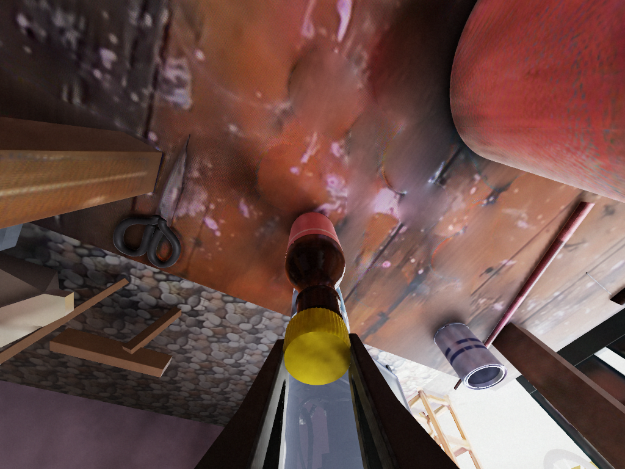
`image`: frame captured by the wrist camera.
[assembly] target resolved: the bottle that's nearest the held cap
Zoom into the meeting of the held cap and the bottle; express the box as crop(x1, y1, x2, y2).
crop(260, 280, 360, 380)
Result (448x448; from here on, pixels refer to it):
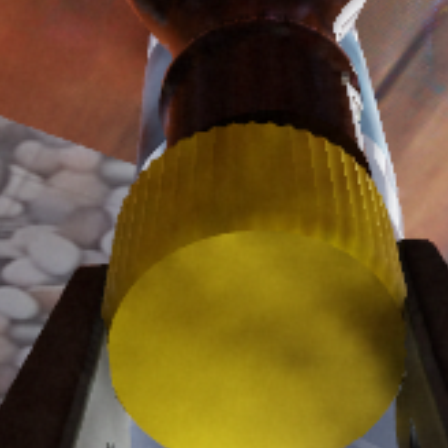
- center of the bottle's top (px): (267, 191)
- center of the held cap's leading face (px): (253, 242)
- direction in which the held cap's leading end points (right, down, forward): [-0.01, -0.25, 0.97]
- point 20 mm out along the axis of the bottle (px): (281, 365)
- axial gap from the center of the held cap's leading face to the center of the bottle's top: 6 mm
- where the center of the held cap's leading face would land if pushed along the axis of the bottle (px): (250, 196)
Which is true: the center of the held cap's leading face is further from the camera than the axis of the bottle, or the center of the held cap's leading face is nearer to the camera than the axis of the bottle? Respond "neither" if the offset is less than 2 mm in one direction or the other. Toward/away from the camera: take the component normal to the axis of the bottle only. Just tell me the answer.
neither
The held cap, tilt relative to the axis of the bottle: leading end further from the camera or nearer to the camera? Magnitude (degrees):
further, 9°
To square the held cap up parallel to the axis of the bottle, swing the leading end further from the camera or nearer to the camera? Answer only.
nearer
